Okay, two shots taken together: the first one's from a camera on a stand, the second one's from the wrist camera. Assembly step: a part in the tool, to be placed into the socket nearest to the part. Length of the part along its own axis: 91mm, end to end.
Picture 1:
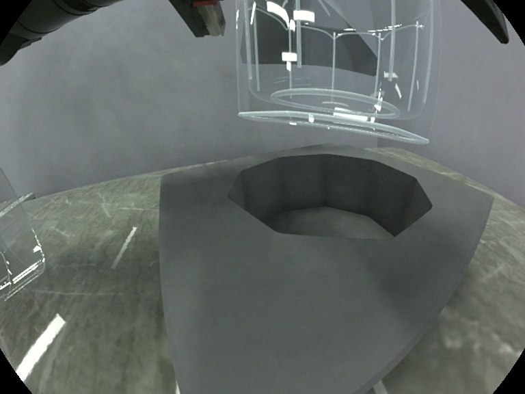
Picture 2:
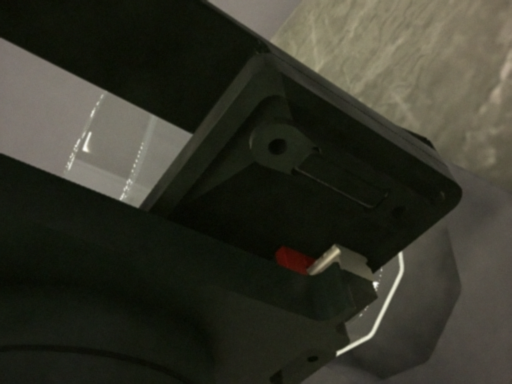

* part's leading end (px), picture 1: (333, 128)
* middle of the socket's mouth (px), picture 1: (330, 178)
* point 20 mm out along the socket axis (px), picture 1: (332, 122)
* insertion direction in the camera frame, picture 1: [0.07, 0.90, 0.43]
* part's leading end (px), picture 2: (334, 269)
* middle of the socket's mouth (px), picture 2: (365, 280)
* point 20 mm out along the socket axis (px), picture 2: (332, 268)
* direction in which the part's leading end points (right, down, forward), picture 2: [0.80, 0.36, 0.48]
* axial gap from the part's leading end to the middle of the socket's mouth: 0.018 m
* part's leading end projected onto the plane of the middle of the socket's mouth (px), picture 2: (363, 280)
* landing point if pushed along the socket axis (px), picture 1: (331, 178)
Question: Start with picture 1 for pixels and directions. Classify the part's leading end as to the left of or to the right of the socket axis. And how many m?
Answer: 0.000 m
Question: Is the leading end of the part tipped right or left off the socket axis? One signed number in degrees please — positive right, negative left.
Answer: -6
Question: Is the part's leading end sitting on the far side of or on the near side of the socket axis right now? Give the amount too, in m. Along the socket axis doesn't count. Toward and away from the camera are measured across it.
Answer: far side, 0.001 m
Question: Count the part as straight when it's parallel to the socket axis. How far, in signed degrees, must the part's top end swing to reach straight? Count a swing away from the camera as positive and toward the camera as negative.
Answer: -8°
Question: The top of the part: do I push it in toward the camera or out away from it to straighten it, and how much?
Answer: In toward the camera, 8 degrees
